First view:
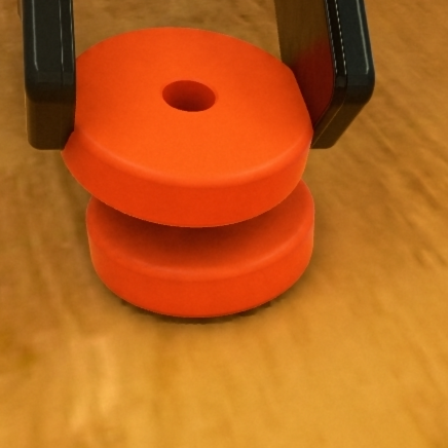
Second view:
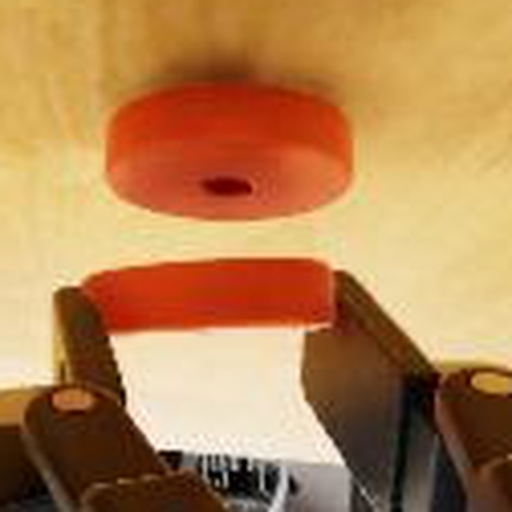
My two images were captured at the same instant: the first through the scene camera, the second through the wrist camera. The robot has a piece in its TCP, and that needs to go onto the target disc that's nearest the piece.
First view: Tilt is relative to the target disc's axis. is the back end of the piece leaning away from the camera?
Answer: no

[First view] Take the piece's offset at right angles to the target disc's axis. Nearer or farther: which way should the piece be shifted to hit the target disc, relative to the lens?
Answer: Farther

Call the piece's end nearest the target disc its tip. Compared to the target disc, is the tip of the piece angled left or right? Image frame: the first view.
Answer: Left.

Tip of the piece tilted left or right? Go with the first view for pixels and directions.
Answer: Left

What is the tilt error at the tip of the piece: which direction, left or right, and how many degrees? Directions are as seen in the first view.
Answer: Left, 8°

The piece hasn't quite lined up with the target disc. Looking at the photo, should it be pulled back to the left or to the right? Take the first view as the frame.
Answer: It should be pulled back to the right.

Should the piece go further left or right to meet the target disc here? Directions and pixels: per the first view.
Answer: right

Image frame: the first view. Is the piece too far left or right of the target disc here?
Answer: left
